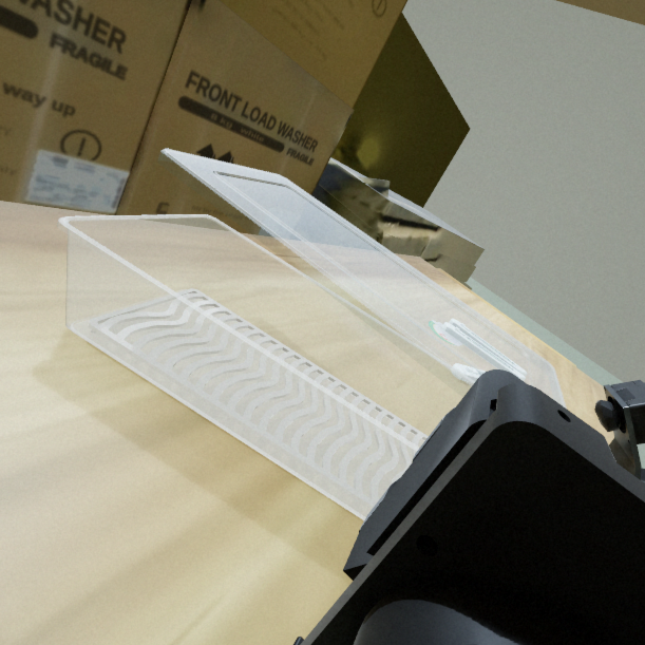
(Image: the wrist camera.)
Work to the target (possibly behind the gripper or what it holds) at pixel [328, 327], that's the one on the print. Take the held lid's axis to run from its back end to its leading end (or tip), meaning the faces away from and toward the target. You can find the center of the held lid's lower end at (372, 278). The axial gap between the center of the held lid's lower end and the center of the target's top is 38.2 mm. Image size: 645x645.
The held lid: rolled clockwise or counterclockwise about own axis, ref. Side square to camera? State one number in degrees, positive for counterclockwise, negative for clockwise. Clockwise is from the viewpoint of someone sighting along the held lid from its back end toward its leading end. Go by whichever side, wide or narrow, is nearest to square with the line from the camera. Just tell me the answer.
-16.1
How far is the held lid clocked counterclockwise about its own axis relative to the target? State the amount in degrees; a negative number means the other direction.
-10.3
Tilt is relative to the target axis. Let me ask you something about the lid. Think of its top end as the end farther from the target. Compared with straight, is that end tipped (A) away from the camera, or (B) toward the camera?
B
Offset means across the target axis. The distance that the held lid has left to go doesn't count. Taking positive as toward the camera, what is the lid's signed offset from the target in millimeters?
-19.9 mm
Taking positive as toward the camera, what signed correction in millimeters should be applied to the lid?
+19.9 mm
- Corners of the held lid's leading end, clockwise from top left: (152, 158), (278, 183), (547, 374), (573, 482)
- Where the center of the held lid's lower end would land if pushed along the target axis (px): (346, 322)
